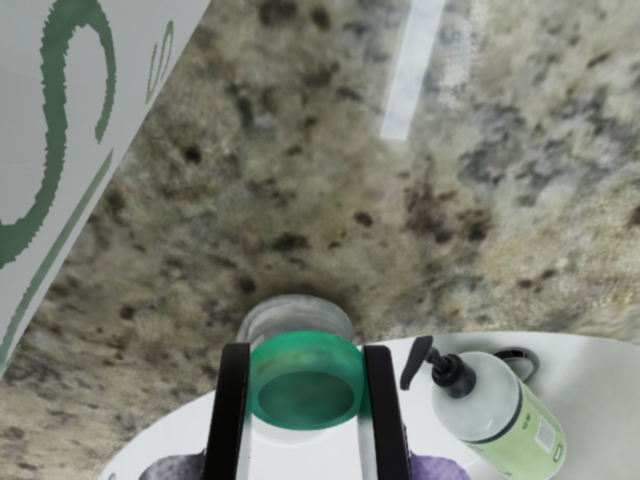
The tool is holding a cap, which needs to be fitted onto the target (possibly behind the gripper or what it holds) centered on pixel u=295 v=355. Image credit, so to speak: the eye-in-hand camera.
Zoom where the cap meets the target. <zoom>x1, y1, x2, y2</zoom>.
<zoom>190, 250, 380, 440</zoom>
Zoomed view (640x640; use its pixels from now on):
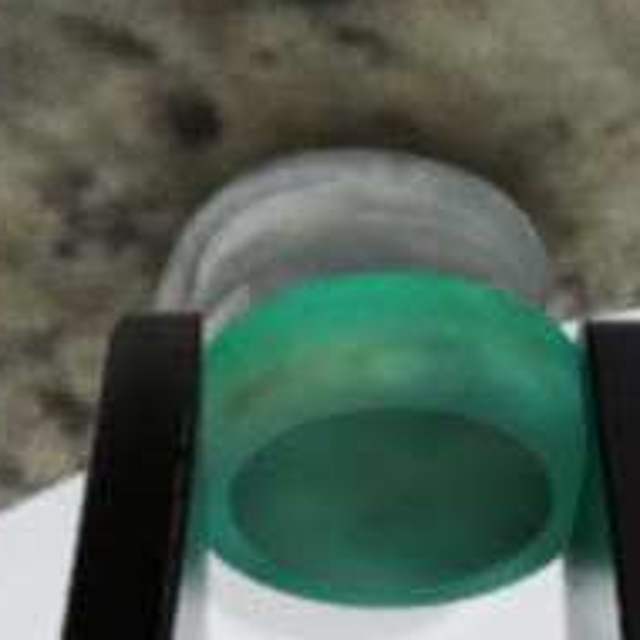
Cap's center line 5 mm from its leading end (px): (391, 456)

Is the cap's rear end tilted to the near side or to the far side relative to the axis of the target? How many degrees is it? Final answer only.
0 deg

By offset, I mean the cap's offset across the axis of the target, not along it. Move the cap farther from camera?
Yes
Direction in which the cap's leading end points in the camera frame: [-0.03, -0.64, 0.77]
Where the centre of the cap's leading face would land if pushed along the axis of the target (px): (391, 341)
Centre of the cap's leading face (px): (391, 399)
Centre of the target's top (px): (356, 356)
